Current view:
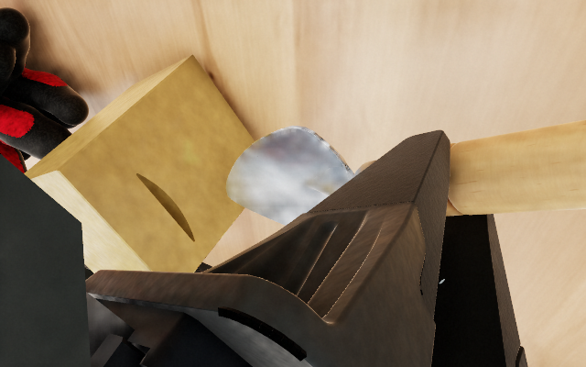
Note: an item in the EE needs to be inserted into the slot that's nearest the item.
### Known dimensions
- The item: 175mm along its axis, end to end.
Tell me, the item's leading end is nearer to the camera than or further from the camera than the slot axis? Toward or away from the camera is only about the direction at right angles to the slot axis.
further

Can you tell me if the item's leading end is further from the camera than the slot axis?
yes

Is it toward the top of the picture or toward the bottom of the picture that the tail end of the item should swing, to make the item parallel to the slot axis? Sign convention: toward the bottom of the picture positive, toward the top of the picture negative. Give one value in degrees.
-0.9

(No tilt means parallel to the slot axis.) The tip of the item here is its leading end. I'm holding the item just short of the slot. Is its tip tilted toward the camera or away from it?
Away from the camera.

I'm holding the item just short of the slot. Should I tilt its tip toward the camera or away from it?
Toward the camera.
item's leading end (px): (229, 196)
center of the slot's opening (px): (169, 205)
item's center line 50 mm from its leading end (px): (311, 186)
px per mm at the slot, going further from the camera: 2.1
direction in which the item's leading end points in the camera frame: [-0.62, 0.08, 0.78]

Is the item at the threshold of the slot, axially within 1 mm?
no
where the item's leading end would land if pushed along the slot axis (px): (184, 202)
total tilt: 6.5°
